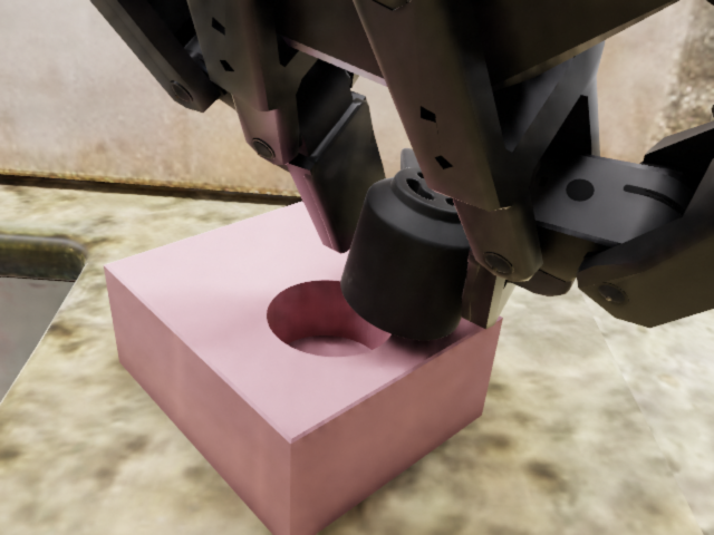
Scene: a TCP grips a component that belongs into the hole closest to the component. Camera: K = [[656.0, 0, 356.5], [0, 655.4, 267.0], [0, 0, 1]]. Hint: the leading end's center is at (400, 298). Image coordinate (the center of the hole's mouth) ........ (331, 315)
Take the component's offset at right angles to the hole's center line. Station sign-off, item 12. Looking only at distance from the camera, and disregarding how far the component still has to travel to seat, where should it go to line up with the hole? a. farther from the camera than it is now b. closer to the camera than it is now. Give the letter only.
b

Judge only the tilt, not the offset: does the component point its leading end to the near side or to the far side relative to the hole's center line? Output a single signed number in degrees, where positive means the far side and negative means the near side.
1

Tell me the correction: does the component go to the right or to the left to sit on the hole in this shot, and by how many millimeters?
To the left, 16.7 millimeters

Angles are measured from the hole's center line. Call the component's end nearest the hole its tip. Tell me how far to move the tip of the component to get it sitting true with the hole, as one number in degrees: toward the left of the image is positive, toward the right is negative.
-11°
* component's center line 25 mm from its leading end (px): (432, 212)
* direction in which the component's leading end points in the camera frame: [-0.25, 0.81, 0.53]
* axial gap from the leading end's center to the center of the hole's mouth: 4.7 mm
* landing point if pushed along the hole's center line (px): (398, 314)
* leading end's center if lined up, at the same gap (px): (332, 299)
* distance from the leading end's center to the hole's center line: 16.9 mm
